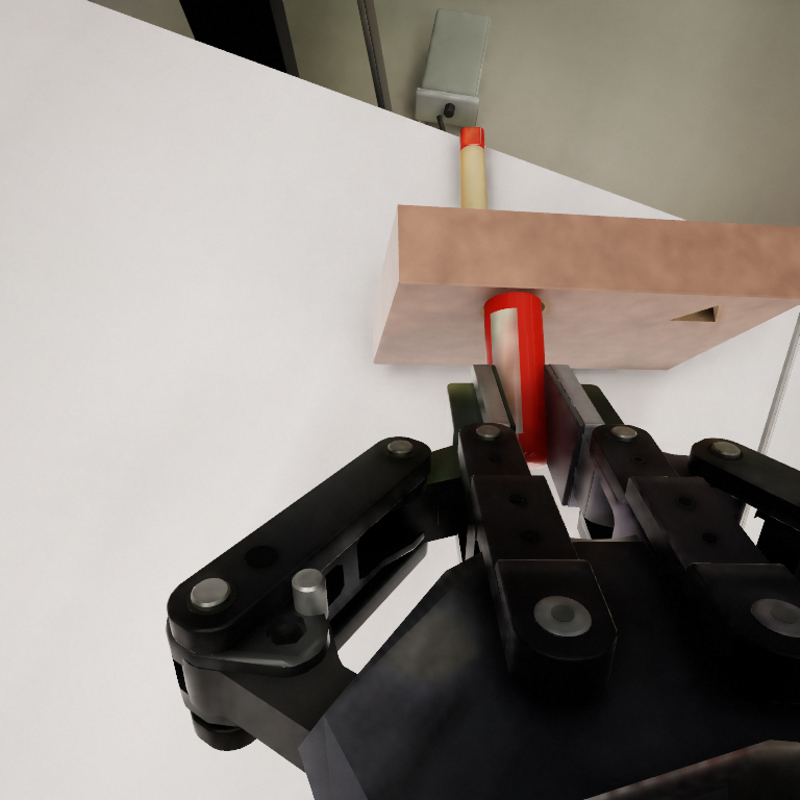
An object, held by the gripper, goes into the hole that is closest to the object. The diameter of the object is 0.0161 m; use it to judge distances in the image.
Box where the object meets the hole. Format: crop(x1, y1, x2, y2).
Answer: crop(330, 200, 630, 500)
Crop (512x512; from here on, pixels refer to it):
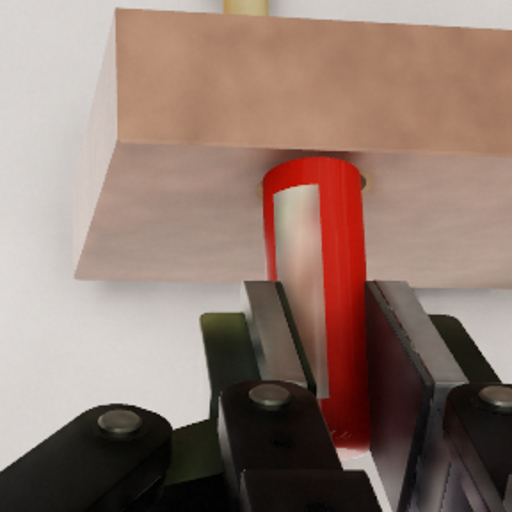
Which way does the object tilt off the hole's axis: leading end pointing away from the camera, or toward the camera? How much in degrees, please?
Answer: away, 4.1°
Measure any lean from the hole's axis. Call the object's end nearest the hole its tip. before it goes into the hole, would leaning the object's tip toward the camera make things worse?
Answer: no
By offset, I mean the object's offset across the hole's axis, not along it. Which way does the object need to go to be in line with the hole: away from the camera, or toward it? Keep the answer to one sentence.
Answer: It needs to go away from the camera.
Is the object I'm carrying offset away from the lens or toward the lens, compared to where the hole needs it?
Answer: It's offset toward the lens.
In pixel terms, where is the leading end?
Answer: (310, 178)
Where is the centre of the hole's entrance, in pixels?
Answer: (313, 187)
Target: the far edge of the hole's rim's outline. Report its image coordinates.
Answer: (314, 204)
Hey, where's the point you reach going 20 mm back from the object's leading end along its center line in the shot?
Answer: (316, 291)
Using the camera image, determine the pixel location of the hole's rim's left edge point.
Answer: (261, 191)
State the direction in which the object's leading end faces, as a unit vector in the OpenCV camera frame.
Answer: [0.01, -0.96, 0.29]
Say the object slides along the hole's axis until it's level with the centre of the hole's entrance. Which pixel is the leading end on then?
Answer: (310, 168)
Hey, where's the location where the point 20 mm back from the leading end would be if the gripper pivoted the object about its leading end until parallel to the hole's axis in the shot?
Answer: (318, 293)
